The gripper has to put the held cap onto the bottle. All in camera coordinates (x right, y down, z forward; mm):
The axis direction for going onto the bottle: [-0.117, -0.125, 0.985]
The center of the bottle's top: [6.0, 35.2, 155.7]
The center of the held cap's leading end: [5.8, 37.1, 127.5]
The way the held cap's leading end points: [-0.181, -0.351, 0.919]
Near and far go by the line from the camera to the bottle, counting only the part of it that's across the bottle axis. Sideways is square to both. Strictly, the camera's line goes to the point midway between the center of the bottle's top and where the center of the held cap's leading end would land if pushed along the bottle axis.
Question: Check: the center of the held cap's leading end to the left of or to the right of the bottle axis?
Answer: left
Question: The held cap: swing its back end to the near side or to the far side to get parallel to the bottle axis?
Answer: near side
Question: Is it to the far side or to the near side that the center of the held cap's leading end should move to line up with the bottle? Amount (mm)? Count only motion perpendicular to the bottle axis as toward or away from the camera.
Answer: 3 mm to the far side
